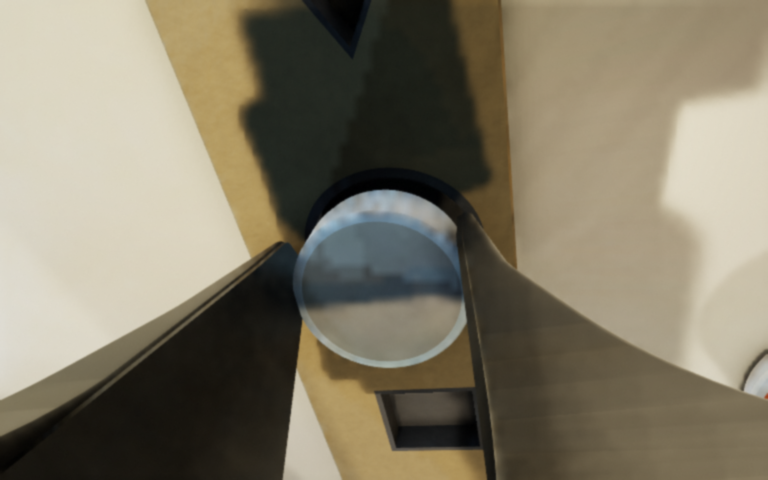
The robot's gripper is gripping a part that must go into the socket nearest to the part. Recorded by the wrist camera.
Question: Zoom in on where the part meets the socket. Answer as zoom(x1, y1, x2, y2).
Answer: zoom(240, 40, 560, 360)
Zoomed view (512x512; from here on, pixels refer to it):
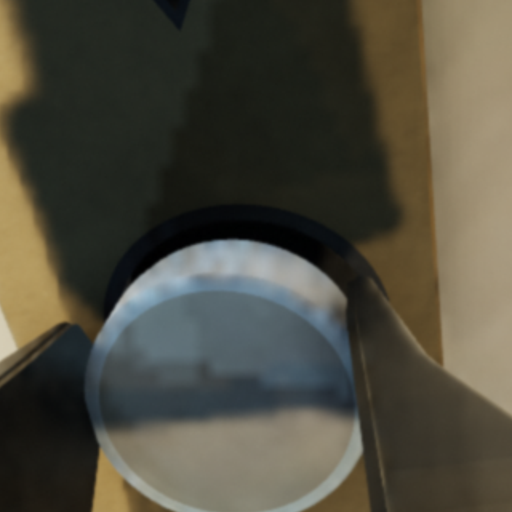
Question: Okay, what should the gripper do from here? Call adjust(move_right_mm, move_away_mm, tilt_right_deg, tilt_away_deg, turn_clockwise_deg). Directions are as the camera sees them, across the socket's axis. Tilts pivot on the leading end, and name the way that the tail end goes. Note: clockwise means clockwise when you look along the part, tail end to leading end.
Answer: adjust(0.7, 2.7, 3, 11, 0)
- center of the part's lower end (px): (237, 360)
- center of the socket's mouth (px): (246, 332)
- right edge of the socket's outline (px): (373, 352)
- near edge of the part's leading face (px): (256, 241)
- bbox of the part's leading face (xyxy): [113, 240, 365, 466]
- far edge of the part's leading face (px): (220, 464)
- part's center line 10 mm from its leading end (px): (229, 393)
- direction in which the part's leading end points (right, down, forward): [0.13, -0.42, 0.90]
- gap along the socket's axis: 10.5 mm
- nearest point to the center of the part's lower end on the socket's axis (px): (240, 374)
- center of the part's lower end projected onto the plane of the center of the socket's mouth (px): (243, 319)
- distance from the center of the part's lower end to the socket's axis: 2.7 mm
